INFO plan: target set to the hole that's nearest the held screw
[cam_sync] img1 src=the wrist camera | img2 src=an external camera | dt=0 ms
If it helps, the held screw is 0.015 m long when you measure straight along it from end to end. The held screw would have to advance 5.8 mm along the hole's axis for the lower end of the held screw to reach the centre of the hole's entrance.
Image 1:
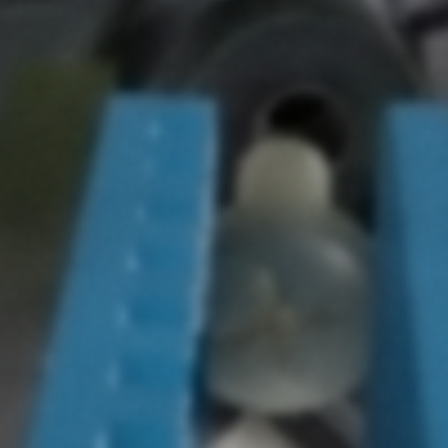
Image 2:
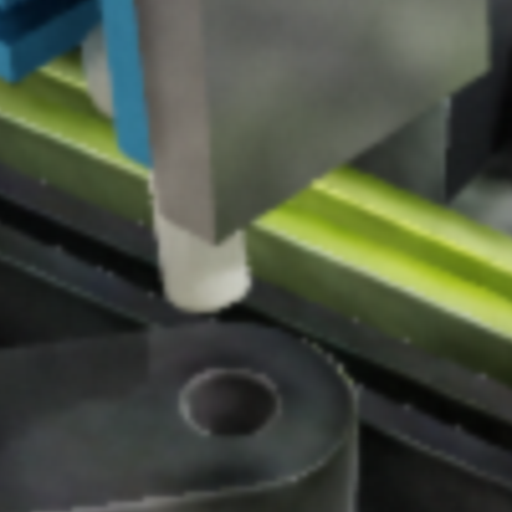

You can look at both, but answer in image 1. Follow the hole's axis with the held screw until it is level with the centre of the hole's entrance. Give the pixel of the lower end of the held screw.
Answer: (269, 134)
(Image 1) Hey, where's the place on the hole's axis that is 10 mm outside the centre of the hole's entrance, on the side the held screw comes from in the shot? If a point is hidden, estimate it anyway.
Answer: (332, 209)
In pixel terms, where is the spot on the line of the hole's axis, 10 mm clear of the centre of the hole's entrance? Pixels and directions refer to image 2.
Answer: (234, 238)
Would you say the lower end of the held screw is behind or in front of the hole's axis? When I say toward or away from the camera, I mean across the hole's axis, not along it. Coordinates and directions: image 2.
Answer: Behind
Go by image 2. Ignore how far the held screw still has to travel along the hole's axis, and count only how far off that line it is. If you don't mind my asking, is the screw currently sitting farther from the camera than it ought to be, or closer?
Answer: farther
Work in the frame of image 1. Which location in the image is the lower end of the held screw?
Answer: (283, 176)
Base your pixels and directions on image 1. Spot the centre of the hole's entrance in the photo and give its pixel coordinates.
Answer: (304, 133)
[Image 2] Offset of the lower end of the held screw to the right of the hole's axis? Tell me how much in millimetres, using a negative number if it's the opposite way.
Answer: -1.2
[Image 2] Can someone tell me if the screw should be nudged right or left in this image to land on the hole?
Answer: It should be nudged right.
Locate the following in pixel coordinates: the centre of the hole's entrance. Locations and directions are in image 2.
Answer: (230, 402)
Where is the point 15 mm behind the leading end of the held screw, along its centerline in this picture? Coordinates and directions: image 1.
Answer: (278, 324)
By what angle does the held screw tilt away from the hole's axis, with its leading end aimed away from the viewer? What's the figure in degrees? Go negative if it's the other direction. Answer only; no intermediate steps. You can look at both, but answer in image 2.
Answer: -3
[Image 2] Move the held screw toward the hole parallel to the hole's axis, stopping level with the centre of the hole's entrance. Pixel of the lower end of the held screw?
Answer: (205, 385)
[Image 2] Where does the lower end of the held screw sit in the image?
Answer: (207, 291)
